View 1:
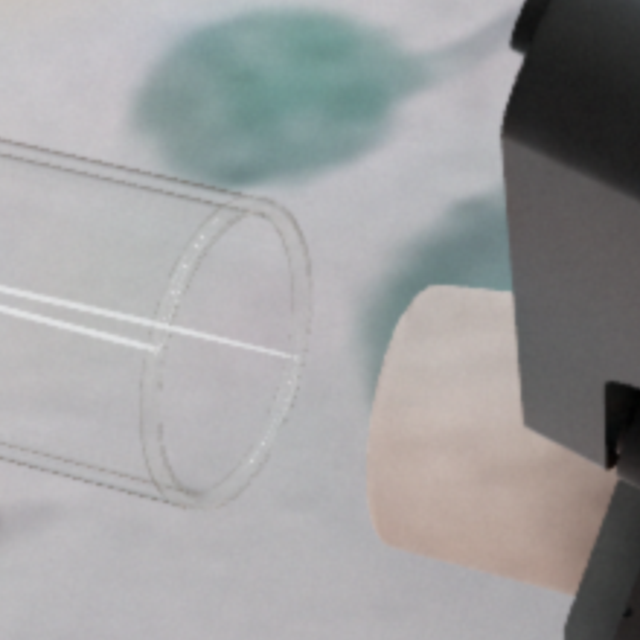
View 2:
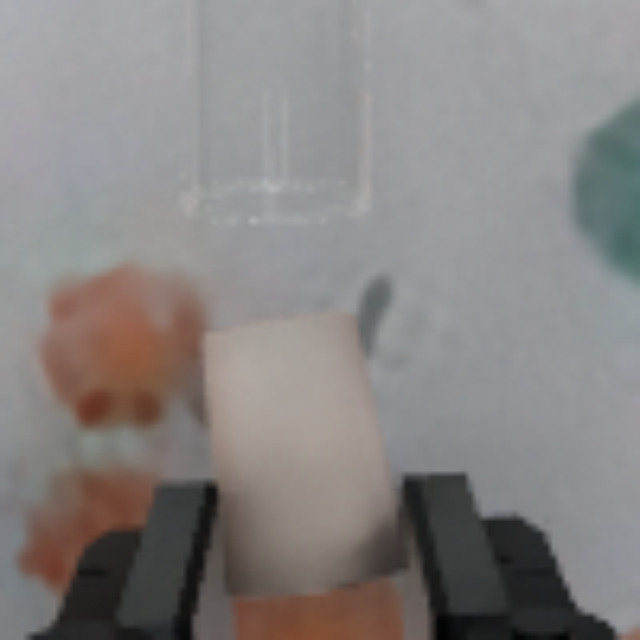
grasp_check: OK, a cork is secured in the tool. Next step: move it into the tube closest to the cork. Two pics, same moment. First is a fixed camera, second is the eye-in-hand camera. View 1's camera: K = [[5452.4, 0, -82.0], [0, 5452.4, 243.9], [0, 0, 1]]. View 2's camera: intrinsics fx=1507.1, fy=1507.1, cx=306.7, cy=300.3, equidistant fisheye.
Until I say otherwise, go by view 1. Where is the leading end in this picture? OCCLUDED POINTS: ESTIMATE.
[407, 414]

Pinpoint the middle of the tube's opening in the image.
[236, 356]

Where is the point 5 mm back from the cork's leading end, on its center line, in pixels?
[487, 429]

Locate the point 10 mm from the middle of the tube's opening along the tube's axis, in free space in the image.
[381, 391]

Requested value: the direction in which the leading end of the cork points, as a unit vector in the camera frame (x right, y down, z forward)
[-0.91, -0.16, 0.38]

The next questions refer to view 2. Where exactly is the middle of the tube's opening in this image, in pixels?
[276, 208]

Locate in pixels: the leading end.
[277, 322]

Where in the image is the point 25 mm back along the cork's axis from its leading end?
[316, 562]

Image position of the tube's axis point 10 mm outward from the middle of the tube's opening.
[278, 304]

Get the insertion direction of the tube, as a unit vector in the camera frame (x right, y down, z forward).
[-0.02, -0.99, 0.13]

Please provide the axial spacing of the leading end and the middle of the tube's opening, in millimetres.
11.7 mm

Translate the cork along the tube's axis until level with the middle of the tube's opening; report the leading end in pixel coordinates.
[275, 210]

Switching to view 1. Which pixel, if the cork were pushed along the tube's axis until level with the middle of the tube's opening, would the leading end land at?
[237, 372]

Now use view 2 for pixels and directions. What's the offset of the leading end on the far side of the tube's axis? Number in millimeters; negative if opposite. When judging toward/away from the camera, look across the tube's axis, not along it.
+1.2

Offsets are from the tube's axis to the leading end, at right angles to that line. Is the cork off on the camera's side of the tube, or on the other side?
the other side

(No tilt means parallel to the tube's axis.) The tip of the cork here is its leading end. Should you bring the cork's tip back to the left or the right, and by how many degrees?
The right, 8.2°

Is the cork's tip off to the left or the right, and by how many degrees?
The left, 8.2°

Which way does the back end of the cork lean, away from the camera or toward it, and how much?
Away from the camera, 3.3 degrees.
